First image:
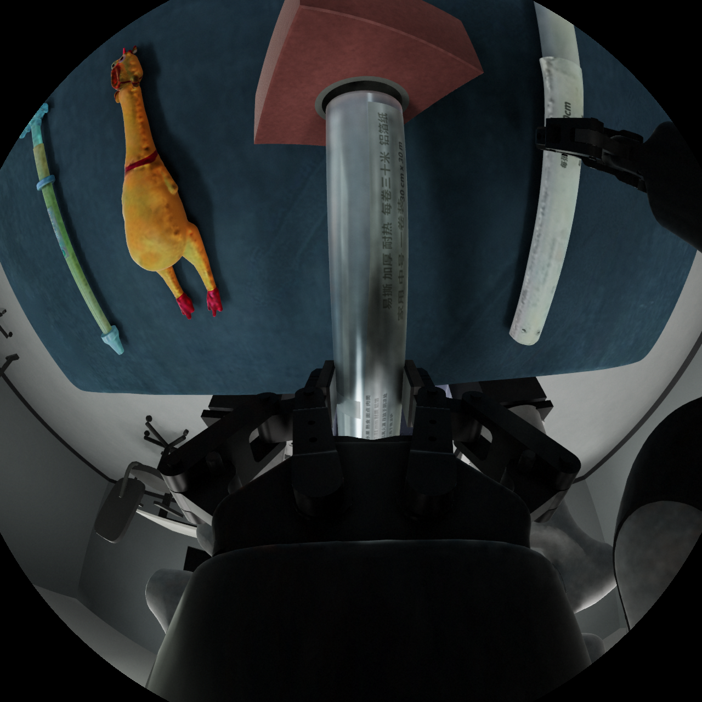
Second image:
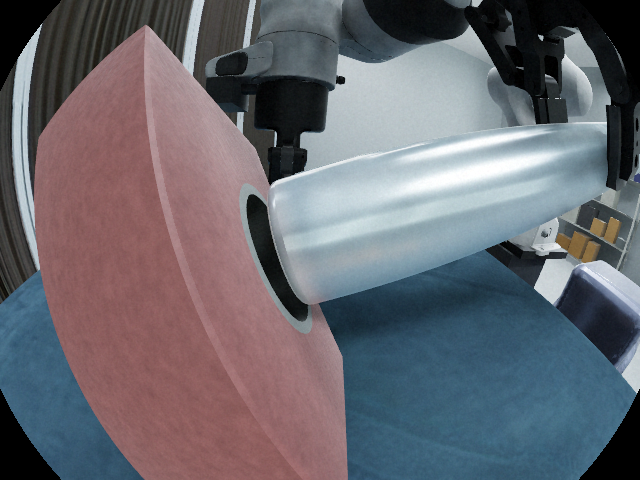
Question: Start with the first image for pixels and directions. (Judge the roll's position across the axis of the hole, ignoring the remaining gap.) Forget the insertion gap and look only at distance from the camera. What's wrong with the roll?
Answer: Too close to the camera.
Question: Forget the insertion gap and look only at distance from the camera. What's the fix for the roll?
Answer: Move it away from the camera.
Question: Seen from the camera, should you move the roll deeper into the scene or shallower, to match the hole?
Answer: Deeper
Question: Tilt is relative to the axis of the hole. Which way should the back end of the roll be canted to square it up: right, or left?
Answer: It should be canted right.
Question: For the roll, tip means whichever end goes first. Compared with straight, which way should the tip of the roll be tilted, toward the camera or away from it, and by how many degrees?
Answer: Away from the camera, 6°
